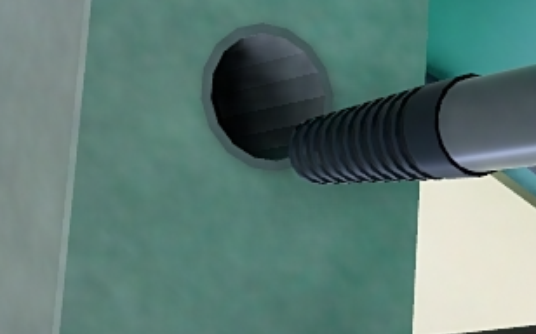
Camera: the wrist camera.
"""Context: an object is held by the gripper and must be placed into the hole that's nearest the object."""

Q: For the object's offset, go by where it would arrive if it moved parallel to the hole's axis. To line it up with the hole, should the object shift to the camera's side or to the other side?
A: the other side
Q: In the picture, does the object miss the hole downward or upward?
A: It misses downward in the picture.
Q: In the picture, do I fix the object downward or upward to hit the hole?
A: Fix it upward in the picture.
